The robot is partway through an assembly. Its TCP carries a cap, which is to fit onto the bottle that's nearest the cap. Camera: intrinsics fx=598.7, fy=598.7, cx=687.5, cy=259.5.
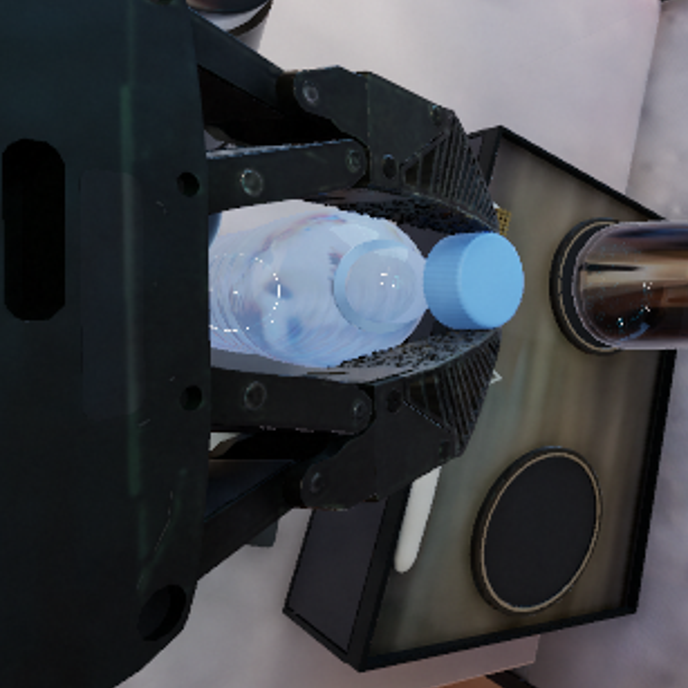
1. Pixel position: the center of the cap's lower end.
(459, 281)
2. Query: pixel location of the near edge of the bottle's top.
(359, 287)
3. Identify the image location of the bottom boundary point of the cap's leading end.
(461, 328)
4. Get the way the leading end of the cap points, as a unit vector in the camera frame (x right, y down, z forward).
[-0.92, 0.05, 0.39]
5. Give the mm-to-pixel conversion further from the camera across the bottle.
3.0
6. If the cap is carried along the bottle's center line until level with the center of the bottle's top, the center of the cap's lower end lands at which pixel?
(424, 283)
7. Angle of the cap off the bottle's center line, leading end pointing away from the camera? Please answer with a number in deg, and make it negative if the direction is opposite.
-15
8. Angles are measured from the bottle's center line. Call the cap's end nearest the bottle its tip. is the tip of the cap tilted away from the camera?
no
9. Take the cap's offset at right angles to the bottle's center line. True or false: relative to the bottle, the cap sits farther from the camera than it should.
True
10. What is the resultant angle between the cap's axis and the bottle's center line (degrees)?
15
